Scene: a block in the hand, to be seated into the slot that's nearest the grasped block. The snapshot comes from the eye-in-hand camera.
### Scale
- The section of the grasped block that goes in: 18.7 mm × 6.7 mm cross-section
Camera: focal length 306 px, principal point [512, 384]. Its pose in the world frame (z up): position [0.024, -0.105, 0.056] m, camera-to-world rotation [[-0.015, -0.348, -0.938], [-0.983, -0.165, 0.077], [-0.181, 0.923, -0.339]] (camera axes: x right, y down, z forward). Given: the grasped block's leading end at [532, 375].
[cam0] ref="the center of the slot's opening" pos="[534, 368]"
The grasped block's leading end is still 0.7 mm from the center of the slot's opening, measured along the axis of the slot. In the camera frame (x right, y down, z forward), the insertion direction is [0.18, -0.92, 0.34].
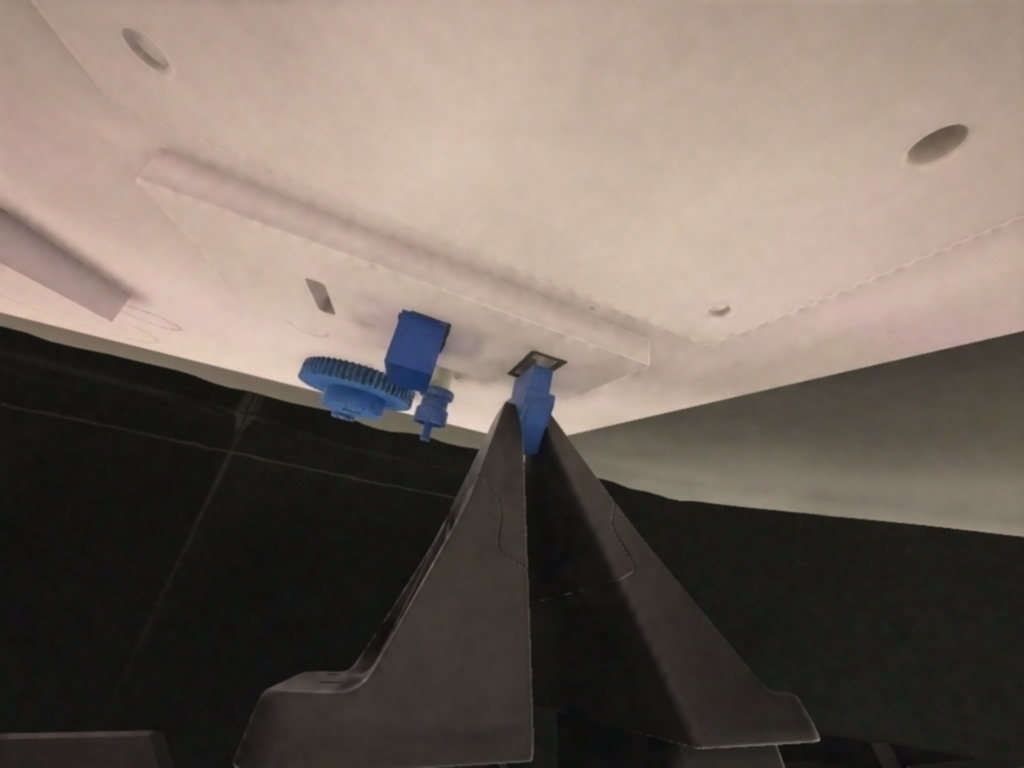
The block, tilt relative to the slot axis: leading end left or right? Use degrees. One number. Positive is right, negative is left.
0
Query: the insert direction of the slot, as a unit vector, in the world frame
[0.00, 0.00, -1.00]
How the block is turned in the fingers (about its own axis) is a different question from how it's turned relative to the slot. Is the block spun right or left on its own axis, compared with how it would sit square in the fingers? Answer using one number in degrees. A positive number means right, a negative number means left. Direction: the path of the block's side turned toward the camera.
0
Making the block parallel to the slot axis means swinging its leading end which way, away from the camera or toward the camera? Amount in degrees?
0°
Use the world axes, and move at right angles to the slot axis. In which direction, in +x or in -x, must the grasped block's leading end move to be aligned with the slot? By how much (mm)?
+x, 4.2 mm
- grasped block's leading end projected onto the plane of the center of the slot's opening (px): [532, 373]
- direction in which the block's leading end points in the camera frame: [0.19, -0.92, 0.33]
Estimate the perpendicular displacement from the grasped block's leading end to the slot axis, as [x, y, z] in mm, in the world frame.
[4.2, -0.3, 0.0]
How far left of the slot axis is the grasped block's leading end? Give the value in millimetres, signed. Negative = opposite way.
0.2
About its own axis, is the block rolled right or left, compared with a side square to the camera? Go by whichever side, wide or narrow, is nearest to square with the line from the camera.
right
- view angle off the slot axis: 67°
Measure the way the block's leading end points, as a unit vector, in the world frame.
[0.01, -0.01, -1.00]
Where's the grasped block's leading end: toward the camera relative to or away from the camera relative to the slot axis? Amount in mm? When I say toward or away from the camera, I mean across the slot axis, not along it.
away, 4.2 mm
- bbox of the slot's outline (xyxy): [511, 353, 560, 380]
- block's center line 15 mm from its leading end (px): [525, 417]
